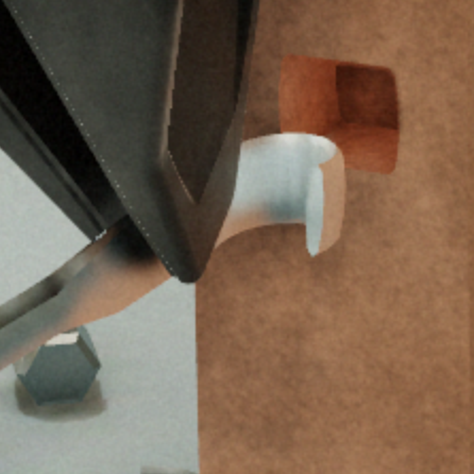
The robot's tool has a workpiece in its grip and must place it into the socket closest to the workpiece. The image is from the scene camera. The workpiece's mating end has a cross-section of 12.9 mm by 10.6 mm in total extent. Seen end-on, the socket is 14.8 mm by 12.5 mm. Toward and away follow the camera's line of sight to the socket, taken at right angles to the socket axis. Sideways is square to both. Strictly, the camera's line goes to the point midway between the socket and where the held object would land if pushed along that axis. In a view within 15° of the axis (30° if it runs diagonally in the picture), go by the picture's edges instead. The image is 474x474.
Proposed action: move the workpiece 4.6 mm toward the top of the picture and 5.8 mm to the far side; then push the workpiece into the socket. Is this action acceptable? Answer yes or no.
No. That move goes the wrong way. Roll the workpiece 3° counterclockwise, as seen from its back end. Move the workpiece 4.6 mm toward the top of the picture and 5.8 mm to the near side. Then slide it straight in.
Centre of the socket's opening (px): [338, 113]
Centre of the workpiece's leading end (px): [316, 178]
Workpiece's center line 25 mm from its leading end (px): [211, 243]
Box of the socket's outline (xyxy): [278, 52, 399, 176]
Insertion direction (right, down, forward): [0.43, -0.26, 0.87]
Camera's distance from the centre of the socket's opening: 50.1 cm
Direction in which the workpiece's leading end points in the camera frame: [0.43, -0.23, 0.87]
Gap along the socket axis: 2.1 mm
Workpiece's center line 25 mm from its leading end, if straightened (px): [211, 249]
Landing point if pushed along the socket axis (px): [324, 172]
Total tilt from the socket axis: 2°
